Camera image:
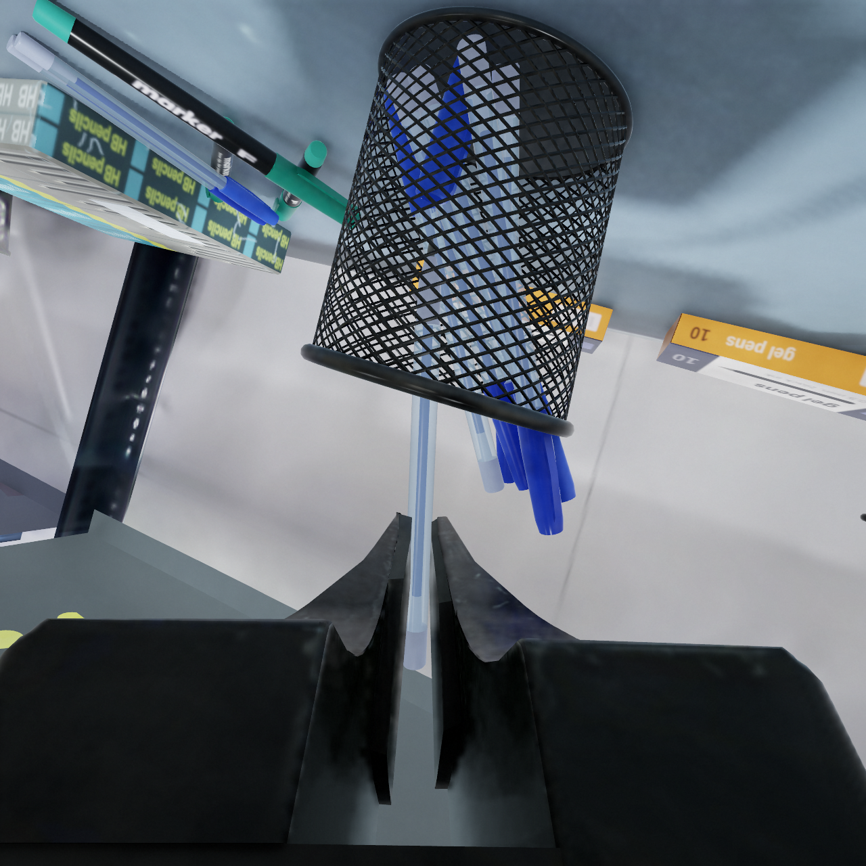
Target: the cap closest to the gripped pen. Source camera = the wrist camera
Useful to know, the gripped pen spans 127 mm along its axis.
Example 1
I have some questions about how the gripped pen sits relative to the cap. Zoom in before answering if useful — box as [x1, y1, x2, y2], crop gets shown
[330, 170, 520, 360]
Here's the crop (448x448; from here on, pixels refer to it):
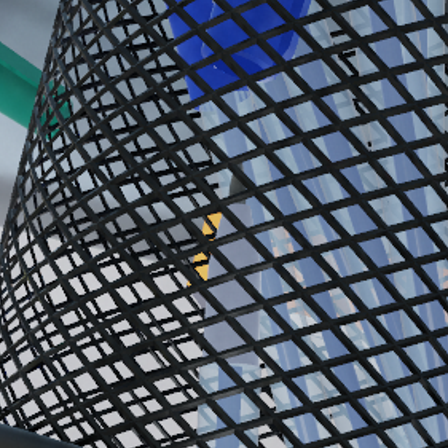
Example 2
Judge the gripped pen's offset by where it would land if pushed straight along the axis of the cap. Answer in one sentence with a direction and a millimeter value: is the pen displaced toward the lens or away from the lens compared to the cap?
It is displaced 3 mm toward the lens.
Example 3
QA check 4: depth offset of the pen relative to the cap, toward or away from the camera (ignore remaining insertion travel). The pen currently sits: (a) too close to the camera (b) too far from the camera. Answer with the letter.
a
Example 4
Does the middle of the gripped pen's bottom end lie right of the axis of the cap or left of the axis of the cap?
Right
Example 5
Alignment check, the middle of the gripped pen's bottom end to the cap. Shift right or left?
Left
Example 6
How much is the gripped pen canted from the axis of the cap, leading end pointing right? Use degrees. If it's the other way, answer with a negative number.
-14
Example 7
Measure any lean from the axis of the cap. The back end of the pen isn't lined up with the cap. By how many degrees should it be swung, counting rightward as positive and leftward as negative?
-14°
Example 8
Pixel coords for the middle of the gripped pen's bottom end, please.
(239, 155)
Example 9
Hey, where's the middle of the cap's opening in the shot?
(237, 66)
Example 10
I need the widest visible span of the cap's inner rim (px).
63 px
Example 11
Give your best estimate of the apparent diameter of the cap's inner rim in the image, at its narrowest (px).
22 px
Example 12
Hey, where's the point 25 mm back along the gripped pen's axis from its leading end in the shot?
(230, 367)
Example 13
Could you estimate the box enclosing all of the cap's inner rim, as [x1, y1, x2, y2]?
[208, 51, 266, 80]
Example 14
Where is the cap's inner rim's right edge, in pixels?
(267, 76)
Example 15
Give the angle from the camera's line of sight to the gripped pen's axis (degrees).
74°
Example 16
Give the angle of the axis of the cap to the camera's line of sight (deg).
71°
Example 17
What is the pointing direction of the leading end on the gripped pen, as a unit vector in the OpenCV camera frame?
[0.04, -0.99, -0.09]
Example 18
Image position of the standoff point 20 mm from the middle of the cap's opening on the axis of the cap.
(191, 228)
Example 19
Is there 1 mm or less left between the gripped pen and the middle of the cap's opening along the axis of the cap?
No
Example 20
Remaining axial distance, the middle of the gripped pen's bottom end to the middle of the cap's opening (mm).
11 mm
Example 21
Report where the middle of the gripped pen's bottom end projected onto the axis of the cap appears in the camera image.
(212, 154)
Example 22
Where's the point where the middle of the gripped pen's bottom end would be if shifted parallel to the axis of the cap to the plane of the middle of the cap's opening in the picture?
(265, 65)
